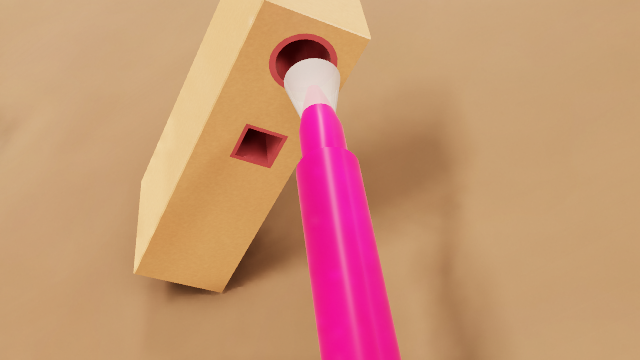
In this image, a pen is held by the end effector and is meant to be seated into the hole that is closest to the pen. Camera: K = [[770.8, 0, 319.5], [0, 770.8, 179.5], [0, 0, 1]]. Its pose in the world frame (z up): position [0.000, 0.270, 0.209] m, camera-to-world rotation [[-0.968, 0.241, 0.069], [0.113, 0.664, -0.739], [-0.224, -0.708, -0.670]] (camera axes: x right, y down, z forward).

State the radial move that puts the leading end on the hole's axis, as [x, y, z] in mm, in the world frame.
[1.9, 0.0, -4.5]
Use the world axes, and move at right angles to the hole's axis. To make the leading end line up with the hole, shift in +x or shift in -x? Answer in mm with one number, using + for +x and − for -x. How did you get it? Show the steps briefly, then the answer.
Move right ≈ -1.5 mm, along [-1.00, 0.00, -0.09]
Move away from the camera ≈ 4.7 mm, along [0.09, 0.00, -1.00]
x: -1.5 × -1.0 + 4.7 × 0.09 = 1.9 mm
Answer: 1.9
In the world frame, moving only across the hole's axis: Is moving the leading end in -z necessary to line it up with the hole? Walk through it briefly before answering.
Move right ≈ -1.5 mm, along [-1.00, 0.00, -0.09]
Move away from the camera ≈ 4.7 mm, along [0.09, 0.00, -1.00]
z: -1.5 × -0.09 + 4.7 × -1.0 = -4.6 mm
Answer: Yes
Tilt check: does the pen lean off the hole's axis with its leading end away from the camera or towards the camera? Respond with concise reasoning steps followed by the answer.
If it were straight, the pen would be seen about 35° from end-on
It's seen about 39° from end-on
Its tail end leans 39 - 35 = 4° away from the camera, so its leading end points towards the camera
Answer: Towards
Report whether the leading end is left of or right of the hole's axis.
Right
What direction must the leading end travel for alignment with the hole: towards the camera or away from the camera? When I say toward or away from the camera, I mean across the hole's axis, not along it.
Away
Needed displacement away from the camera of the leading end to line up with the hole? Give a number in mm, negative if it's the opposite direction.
4.7
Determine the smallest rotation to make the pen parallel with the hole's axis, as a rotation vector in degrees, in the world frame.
[4, 0, 1]
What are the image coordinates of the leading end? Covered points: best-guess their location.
(311, 76)
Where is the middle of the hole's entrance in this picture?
(303, 63)
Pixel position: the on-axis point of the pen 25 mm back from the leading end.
(322, 140)
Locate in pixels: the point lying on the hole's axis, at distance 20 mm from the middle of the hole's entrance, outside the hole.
(310, 105)
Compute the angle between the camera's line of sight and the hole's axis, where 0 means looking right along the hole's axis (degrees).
34
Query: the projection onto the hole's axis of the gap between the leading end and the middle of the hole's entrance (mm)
13.7
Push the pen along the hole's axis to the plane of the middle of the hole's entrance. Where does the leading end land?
(306, 48)
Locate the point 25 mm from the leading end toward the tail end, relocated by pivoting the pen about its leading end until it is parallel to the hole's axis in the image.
(322, 135)
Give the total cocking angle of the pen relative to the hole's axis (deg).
4
